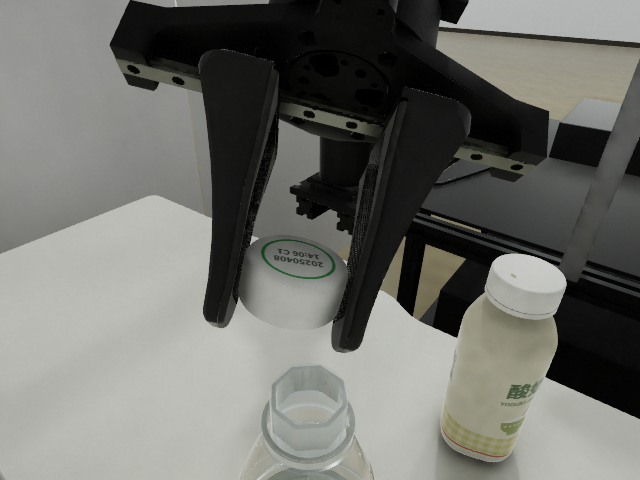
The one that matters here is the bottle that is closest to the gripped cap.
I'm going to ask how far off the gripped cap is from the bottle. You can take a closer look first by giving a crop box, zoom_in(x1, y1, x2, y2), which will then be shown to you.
zoom_in(170, 210, 410, 450)
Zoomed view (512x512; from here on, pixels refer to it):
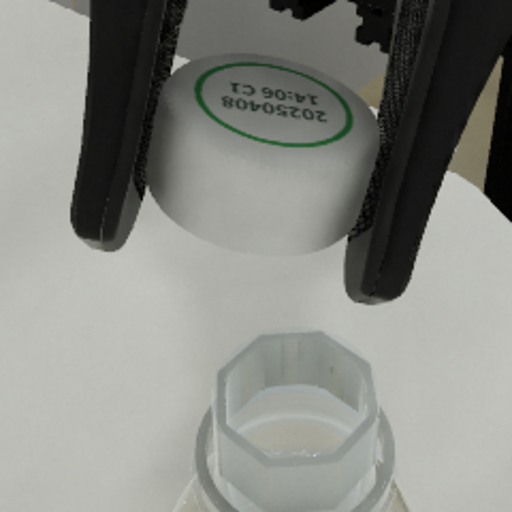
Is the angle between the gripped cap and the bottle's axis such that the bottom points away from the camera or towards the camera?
towards
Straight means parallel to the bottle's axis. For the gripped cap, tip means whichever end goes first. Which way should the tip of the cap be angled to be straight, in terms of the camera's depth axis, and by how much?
Away from the camera, 5°
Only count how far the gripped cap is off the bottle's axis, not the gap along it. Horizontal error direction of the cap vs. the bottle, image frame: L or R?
L
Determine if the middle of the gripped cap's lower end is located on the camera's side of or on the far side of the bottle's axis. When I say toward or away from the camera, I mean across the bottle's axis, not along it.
far side
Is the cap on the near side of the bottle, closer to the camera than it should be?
No
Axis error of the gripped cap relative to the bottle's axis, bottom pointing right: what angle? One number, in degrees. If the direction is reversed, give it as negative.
-12
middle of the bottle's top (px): (295, 390)
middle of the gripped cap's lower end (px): (253, 186)
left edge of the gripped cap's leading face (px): (145, 168)
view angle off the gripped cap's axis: 56°
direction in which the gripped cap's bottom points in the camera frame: [-0.23, 0.87, 0.43]
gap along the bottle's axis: 30 mm
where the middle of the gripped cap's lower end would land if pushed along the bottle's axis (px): (257, 329)
